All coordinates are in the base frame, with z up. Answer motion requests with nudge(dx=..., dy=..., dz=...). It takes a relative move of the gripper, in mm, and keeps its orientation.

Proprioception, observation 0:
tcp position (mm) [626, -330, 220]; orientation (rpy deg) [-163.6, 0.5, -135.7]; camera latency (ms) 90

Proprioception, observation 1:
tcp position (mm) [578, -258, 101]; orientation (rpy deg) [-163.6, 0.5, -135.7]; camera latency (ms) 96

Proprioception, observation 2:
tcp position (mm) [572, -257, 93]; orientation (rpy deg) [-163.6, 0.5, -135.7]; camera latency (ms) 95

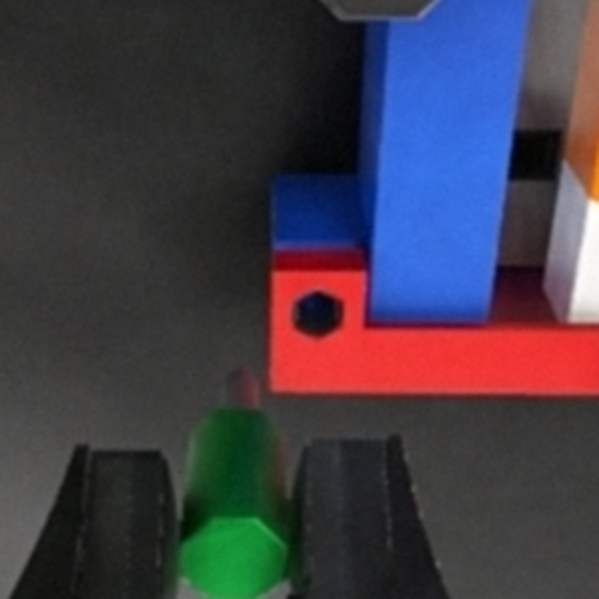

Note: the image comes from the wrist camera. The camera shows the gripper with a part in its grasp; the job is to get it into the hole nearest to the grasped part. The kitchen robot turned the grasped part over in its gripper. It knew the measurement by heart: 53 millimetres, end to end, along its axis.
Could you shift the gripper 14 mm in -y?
nudge(dx=0, dy=-14, dz=0)

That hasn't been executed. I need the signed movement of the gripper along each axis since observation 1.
[-6, 1, -8]

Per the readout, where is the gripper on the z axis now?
93 mm

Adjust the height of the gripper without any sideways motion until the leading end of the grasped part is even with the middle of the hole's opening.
nudge(dx=0, dy=0, dz=-12)

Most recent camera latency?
95 ms
